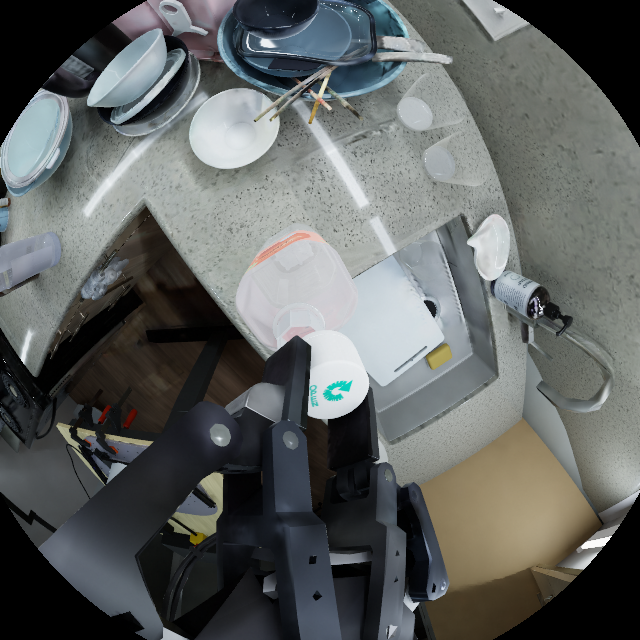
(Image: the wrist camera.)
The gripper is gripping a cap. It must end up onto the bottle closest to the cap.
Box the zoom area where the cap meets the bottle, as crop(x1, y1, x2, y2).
crop(240, 280, 380, 420)
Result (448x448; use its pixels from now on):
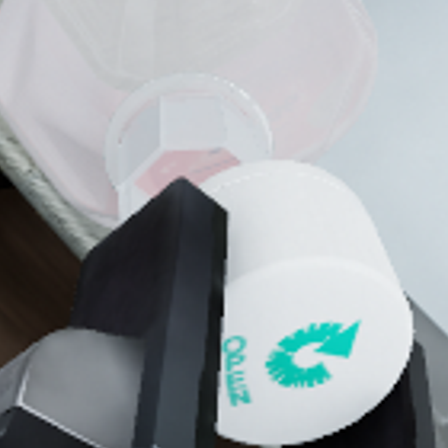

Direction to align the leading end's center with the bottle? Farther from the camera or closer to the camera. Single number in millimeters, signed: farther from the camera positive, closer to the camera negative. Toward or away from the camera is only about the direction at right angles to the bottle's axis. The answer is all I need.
2

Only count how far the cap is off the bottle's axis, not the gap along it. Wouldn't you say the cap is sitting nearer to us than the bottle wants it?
Yes

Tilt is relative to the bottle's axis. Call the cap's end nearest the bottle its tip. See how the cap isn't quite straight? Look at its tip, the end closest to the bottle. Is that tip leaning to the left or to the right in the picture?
Left

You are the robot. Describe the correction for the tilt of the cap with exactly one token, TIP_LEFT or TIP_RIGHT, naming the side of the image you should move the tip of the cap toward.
TIP_RIGHT
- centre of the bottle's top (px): (197, 211)
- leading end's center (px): (262, 261)
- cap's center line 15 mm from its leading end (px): (286, 323)
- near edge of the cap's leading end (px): (248, 161)
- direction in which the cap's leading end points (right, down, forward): [-0.19, -0.40, 0.90]
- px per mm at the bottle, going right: 6.0
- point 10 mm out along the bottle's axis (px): (201, 244)
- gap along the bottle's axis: 20 mm
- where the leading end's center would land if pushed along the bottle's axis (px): (247, 193)
